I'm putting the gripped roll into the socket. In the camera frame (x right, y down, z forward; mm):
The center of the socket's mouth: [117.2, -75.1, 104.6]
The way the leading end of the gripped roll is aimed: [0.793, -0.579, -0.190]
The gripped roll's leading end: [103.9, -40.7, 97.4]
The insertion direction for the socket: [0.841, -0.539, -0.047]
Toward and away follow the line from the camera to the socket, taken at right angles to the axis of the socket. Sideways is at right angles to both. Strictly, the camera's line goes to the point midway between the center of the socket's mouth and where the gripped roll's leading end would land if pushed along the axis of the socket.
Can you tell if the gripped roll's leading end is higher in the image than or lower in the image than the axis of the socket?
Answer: lower
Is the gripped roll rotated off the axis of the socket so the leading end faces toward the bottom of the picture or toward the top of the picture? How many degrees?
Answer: 3 degrees up
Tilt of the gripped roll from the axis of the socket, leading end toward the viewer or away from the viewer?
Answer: toward
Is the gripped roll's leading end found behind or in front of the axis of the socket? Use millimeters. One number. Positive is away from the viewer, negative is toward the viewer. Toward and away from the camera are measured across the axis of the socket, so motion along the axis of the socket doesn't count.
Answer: -6
